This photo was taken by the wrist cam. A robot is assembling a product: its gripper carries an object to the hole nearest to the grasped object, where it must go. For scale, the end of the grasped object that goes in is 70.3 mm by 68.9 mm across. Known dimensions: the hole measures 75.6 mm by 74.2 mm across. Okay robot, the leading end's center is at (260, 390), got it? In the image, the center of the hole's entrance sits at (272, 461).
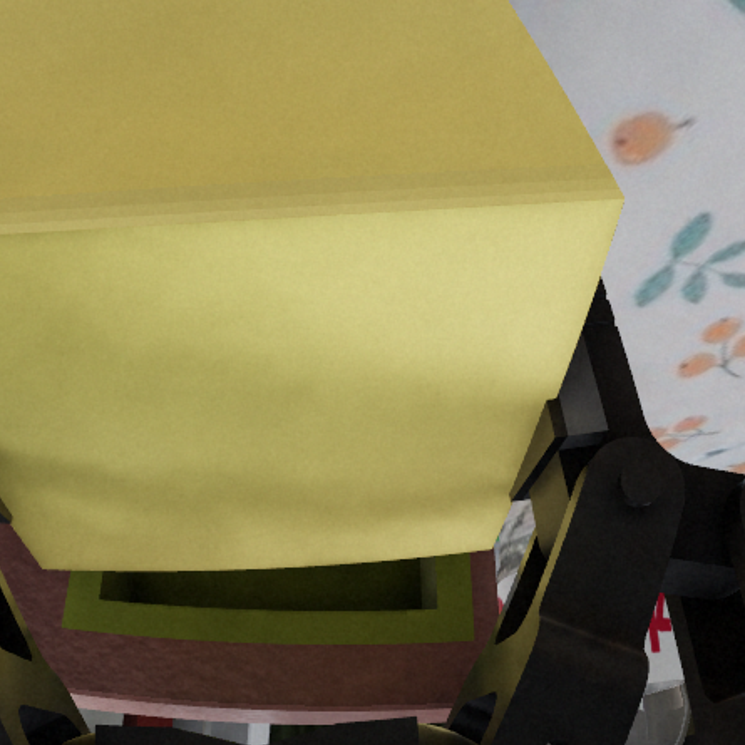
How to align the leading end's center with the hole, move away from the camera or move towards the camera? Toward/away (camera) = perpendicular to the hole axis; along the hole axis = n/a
away
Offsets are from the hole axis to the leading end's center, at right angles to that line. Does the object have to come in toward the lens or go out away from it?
out
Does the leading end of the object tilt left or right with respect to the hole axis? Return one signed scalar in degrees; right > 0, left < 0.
-1.1
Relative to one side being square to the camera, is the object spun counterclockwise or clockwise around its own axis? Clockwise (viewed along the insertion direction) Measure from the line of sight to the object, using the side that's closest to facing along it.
clockwise
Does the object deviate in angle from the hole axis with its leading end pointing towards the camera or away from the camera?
towards
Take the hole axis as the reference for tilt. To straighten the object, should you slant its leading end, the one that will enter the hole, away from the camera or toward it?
away
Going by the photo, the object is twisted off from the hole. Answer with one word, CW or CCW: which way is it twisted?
CCW
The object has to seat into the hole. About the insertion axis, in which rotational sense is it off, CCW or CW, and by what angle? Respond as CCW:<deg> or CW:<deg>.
CCW:4.4
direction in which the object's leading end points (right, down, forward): [0.07, 0.74, 0.66]
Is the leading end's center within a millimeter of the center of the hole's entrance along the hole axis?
no
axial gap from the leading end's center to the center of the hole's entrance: 52 mm
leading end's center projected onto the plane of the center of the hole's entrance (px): (275, 496)
